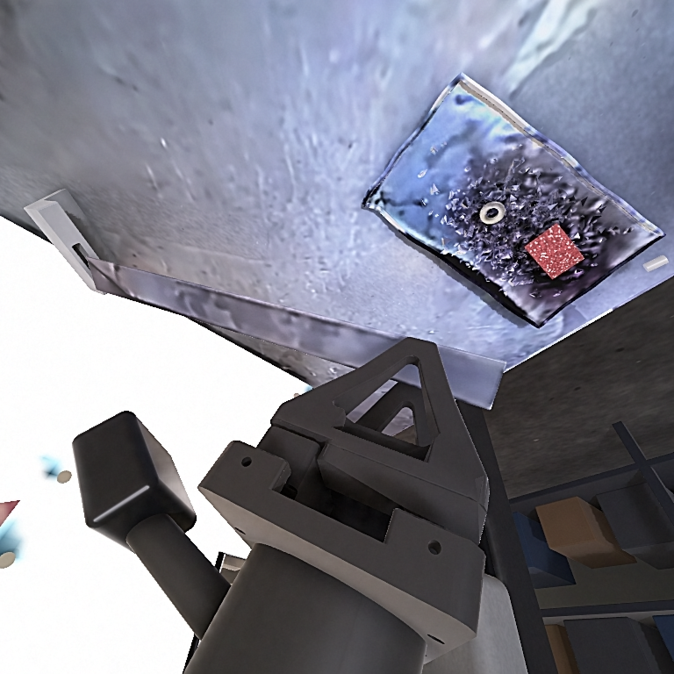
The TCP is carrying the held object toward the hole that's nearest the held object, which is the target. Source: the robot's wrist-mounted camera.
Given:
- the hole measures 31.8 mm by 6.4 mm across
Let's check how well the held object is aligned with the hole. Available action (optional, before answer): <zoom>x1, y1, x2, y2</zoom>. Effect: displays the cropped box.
<zoom>40, 220, 190, 370</zoom>
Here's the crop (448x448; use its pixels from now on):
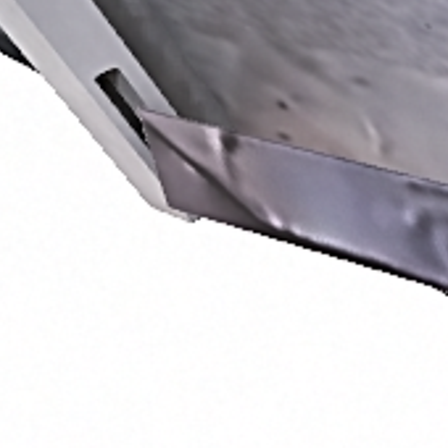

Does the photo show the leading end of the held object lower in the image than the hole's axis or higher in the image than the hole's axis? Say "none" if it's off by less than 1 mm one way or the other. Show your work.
Leading end at (155, 158), hole at (146, 125)
Gap along the axis ≈ 10.2 mm
Pushed straight in, it lands at (138, 153)
Its miss has a component of 28.6 px toward the bottom of the picture
Scale that way ≈ 3.68 px/mm
Offset = 28.6 / 3.68 = 7.8 mm
Answer: lower

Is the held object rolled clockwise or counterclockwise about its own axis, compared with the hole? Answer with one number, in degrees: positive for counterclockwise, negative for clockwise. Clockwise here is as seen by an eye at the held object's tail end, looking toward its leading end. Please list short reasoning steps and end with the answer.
Across its leading end, its midline runs from (140, 110) to (170, 205)
Matched to the hole, that would run from (123, 116) to (184, 198)
So it's rolled about 19° clockwise
Answer: -19

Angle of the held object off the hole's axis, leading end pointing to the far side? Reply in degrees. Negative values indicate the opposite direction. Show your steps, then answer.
If it were straight, the held object would be seen about 22° from end-on
It's seen about 31° from end-on
Its tail end leans 31 - 22 = 9° to the far side, so its leading end points to the near side
Answer: -9
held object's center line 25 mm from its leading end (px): (216, 175)
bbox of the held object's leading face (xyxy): [136, 109, 173, 206]
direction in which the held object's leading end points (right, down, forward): [-0.90, -0.24, 0.37]
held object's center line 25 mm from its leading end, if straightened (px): (199, 173)
